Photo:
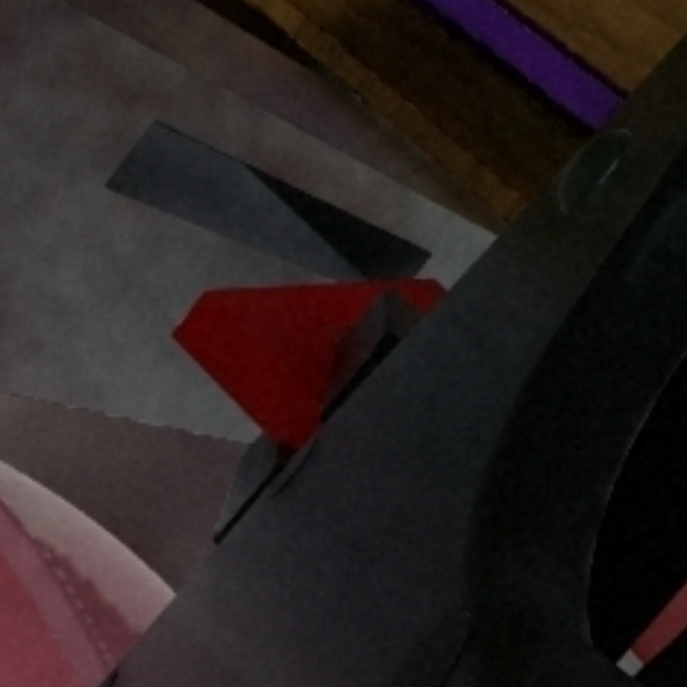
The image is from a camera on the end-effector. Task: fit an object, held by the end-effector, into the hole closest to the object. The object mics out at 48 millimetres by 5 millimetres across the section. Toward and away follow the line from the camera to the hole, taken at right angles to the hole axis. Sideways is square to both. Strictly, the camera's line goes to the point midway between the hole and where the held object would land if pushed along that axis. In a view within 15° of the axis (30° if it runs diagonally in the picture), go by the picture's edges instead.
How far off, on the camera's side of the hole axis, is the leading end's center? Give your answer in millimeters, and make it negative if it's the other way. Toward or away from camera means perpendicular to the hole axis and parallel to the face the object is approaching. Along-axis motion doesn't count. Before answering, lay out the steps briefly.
Leading end at x=319, y=301, hole at x=290, y=224
Gap along the axis ≈ 6.3 mm
Pushed straight in, it lands at x=278, y=261
Its miss has a component of 15.9 px away from the camera
Scale that way ≈ 5.79 px/mm
Offset = 15.9 / 5.79 = 2.7 mm
Answer: -2.7
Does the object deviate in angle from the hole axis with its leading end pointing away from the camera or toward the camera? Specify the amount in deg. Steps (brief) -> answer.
If it were straight, the object would be seen about 60° from end-on
It's seen about 72° from end-on
Its tail end leans 72 - 60 = 12° away from the camera, so its leading end points toward the camera
Answer: toward, 12 degrees
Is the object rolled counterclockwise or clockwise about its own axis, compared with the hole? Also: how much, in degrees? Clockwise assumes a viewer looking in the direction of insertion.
counterclockwise, 7 degrees
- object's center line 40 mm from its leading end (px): x=645, y=617
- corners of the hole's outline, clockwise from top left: x=154, y=119, x=433, y=253, x=393, y=304, x=102, y=187
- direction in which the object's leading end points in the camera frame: [-0.71, -0.62, 0.32]
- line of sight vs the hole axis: 57 degrees
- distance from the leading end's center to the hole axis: 4.2 mm
